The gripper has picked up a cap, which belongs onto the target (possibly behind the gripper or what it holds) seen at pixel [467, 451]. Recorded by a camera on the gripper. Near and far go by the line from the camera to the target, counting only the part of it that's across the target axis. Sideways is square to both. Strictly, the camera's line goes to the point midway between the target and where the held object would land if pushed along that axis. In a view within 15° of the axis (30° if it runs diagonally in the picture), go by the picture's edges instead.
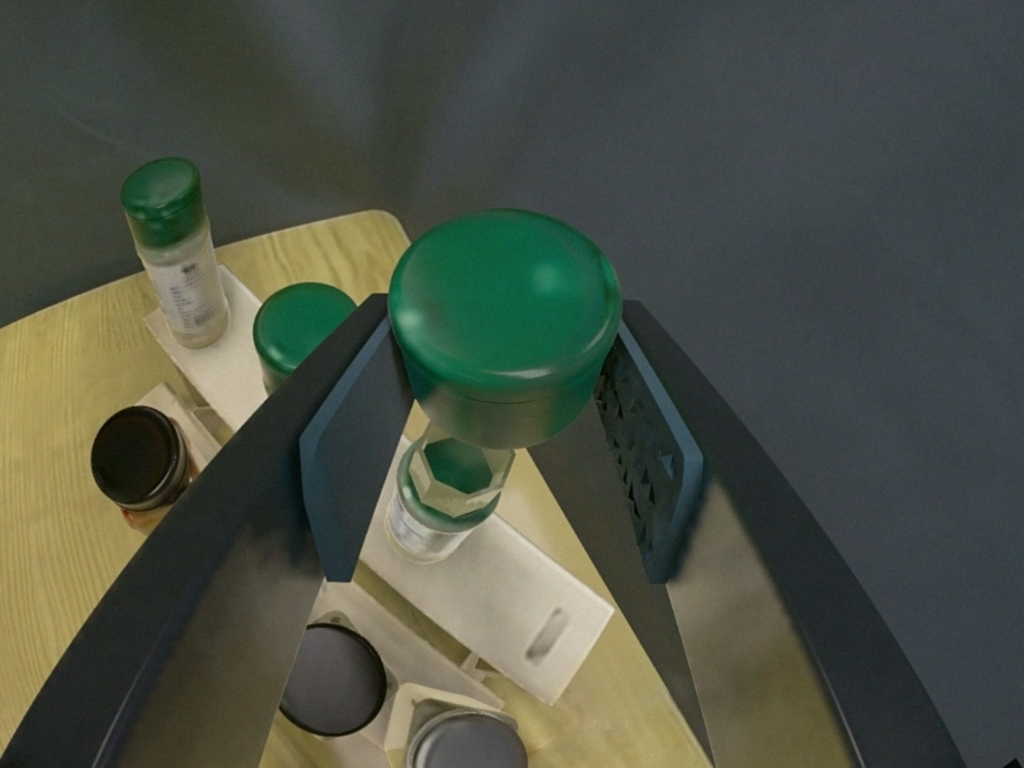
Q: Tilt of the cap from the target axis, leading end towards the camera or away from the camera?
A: Away
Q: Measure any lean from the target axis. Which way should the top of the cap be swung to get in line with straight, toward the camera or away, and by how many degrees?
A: Away from the camera, 7°
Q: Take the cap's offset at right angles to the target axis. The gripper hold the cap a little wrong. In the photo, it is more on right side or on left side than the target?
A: Left side
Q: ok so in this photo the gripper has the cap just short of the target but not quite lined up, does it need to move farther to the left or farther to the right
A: farther to the right
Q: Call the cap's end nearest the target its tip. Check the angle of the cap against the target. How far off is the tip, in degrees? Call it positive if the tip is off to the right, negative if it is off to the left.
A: +13°
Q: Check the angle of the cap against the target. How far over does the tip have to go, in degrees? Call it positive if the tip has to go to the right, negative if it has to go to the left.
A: -13°
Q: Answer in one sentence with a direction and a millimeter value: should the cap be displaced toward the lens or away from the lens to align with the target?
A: It should be displaced 6.8 mm away from the lens.
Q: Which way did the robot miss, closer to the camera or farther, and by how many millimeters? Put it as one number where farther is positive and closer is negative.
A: -6.8 mm
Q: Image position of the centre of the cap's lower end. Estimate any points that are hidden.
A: (502, 363)
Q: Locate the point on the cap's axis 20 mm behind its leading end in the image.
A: (505, 293)
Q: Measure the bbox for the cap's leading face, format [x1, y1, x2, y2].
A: [409, 292, 595, 450]
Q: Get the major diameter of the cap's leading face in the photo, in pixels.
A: 186 px
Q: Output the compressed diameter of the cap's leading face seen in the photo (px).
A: 158 px
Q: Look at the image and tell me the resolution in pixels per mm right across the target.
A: 3.5
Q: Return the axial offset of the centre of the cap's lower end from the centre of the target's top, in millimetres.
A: 54.6 mm
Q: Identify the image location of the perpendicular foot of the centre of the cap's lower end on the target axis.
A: (528, 345)
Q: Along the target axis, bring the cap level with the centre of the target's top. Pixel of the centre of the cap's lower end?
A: (448, 465)
